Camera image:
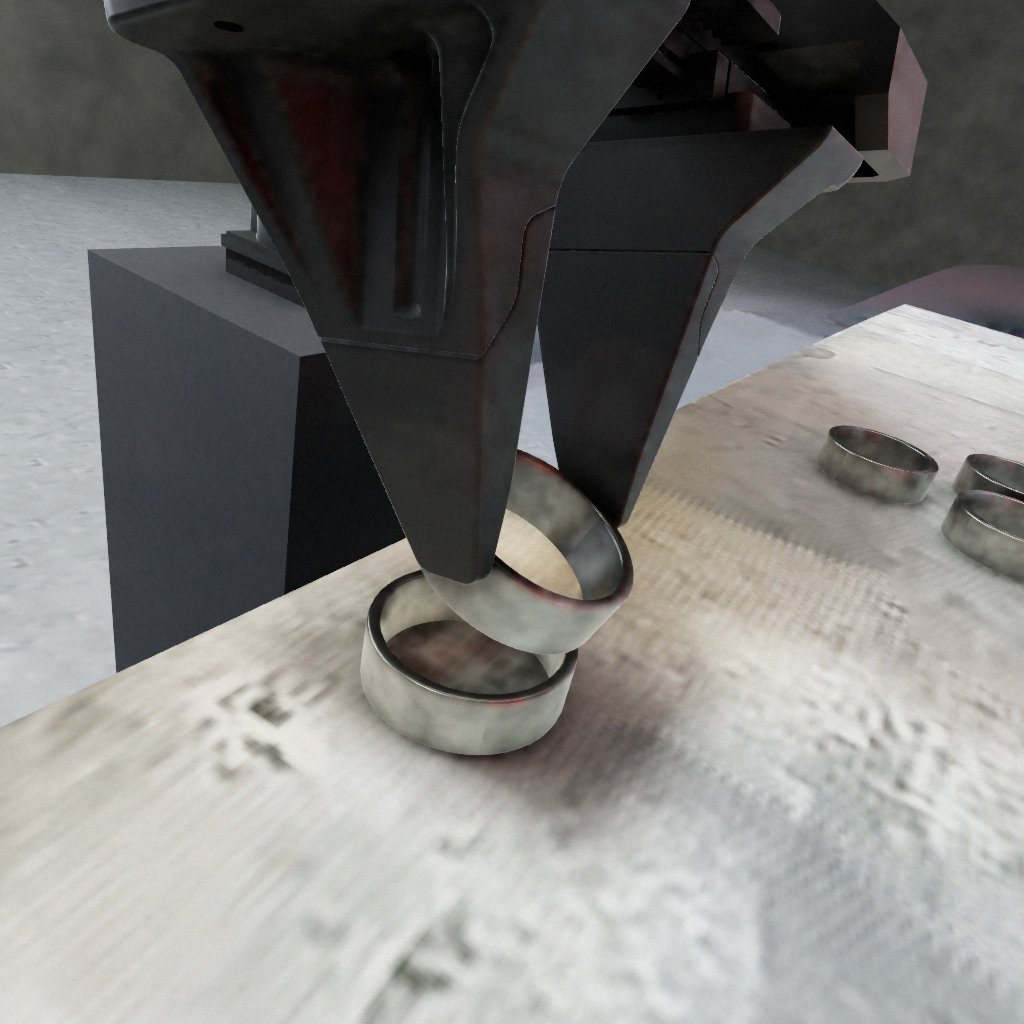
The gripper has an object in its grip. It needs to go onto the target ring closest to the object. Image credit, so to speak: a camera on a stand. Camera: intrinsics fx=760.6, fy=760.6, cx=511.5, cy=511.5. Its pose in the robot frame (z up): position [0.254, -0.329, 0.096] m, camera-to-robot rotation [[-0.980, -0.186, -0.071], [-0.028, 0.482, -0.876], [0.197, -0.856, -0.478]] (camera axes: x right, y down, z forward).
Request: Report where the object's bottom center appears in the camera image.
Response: (505, 565)
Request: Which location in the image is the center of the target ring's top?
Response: (475, 625)
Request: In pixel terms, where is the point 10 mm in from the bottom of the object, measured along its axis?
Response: (536, 527)
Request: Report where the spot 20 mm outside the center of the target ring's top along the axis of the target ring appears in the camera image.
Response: (496, 530)
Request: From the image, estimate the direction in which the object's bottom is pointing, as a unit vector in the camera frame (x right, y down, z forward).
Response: [-0.52, 0.68, 0.51]
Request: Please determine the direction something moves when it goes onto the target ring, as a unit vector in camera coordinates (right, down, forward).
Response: [-0.20, 0.86, 0.48]
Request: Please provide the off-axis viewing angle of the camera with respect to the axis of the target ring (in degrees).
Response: 53
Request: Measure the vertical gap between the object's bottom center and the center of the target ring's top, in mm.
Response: 11.5
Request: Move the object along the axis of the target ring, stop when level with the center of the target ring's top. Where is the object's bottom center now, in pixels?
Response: (493, 617)
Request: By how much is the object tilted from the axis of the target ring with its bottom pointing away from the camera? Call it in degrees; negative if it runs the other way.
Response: 5
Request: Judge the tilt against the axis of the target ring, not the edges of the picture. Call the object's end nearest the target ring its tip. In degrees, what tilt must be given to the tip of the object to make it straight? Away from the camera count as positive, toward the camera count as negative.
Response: -5°
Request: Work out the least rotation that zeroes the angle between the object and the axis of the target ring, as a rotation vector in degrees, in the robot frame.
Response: [6, 21, 0]
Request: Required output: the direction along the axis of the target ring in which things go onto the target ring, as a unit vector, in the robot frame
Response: [0.00, 0.00, -1.00]
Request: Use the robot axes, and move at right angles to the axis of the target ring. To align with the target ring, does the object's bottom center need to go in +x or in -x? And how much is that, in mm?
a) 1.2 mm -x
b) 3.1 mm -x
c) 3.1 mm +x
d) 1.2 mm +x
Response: c
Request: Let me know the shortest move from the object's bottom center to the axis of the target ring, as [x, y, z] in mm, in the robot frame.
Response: [3.1, 3.3, 0.0]
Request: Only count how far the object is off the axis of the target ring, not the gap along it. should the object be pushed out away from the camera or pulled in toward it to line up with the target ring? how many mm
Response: pulled in toward the camera, 3.6 mm
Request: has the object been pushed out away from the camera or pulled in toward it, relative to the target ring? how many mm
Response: pushed out away from the camera, 3.6 mm
